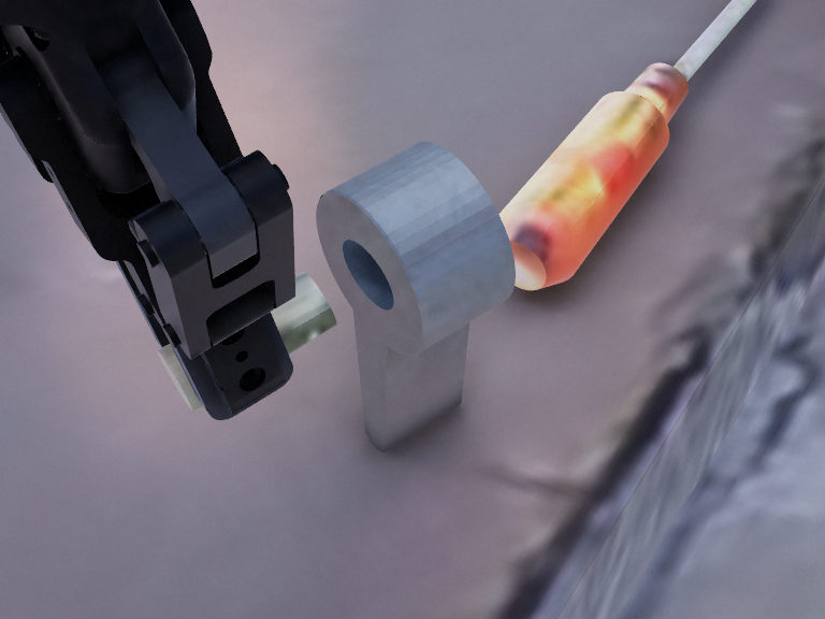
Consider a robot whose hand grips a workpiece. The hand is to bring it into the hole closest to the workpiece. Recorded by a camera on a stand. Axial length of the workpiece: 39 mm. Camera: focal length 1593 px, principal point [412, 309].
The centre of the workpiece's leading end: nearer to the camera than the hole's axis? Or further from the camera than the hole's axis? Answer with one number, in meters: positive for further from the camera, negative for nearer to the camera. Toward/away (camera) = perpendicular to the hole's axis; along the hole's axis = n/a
-0.0016
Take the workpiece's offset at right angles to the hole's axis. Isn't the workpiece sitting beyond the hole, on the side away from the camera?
No
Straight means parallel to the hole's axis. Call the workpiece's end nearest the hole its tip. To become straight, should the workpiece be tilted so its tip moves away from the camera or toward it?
It should be tilted so its tip moves away from the camera.
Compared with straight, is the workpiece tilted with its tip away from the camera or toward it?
It's tilted with its tip toward the camera.
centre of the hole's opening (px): [367, 275]
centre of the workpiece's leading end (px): [319, 298]
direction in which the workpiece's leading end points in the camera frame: [0.85, -0.49, 0.21]
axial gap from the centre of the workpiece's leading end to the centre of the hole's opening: 0.0142 m
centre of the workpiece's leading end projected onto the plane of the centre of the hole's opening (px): [368, 271]
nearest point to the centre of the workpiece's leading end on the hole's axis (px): [319, 302]
